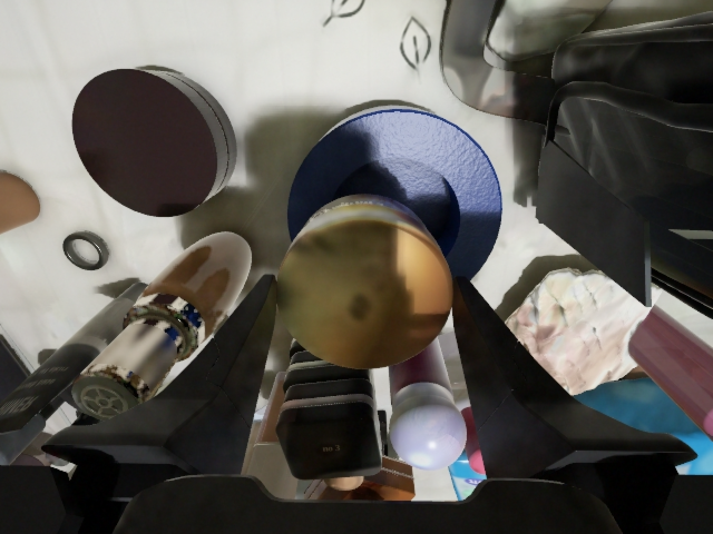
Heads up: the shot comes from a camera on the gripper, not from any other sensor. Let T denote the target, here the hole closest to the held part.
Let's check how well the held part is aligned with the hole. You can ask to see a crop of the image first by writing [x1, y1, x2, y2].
[240, 100, 520, 380]
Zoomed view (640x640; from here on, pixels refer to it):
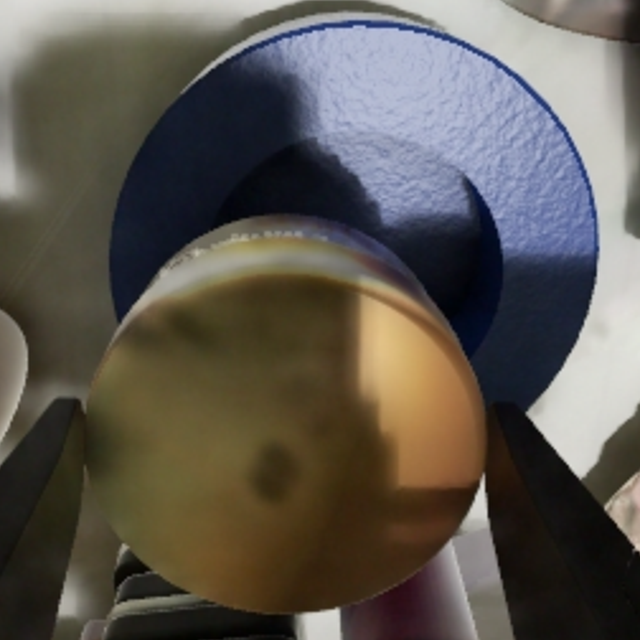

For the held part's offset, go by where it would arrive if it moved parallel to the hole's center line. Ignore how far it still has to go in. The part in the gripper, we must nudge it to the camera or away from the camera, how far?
To the camera, 8 mm.

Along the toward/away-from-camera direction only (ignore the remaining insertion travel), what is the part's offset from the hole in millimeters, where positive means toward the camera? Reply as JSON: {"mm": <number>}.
{"mm": -8}

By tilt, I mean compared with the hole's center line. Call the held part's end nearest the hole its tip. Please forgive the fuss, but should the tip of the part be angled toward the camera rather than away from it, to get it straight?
Yes

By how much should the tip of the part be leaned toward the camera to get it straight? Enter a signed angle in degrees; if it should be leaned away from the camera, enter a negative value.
2°

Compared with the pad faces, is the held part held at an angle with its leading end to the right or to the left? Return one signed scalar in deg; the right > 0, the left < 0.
1
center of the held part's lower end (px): (284, 368)
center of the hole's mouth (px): (350, 285)
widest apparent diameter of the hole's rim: 304 px
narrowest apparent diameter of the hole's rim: 283 px
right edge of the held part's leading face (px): (442, 356)
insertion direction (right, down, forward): [0.03, -0.46, 0.89]
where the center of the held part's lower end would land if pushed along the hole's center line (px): (285, 323)
